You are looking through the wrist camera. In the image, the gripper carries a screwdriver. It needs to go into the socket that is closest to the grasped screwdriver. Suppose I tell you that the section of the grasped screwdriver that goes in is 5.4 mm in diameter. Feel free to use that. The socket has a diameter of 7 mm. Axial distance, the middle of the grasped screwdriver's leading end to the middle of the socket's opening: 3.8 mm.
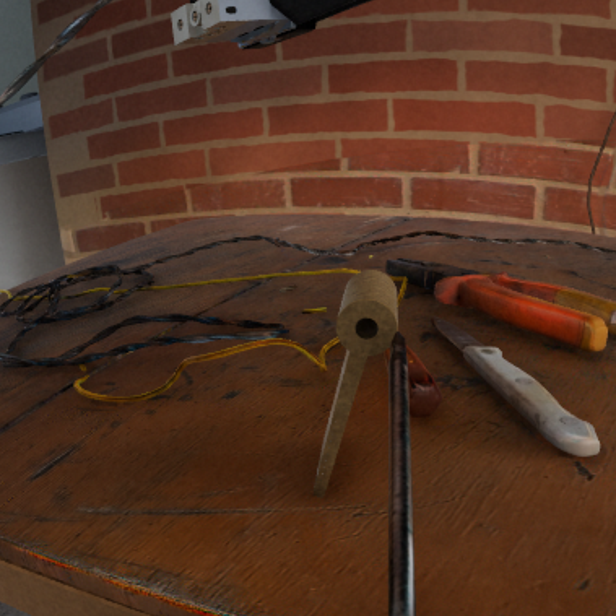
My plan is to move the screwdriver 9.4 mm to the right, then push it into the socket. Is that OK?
Not yet. That move goes the wrong way. Tilt the screwdriver's rear end 13.2° nearer to the camera, pivoting on its leading end. Move the screwdriver 9.4 mm to the left. Then slide it straight in.
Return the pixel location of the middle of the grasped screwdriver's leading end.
(397, 332)
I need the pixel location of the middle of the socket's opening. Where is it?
(366, 328)
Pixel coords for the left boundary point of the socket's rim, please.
(355, 328)
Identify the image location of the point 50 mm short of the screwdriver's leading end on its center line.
(400, 441)
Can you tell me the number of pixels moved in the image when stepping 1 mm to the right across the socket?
3.3
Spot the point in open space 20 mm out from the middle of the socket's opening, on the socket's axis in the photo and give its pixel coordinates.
(363, 350)
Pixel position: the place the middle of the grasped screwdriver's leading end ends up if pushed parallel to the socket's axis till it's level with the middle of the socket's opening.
(397, 328)
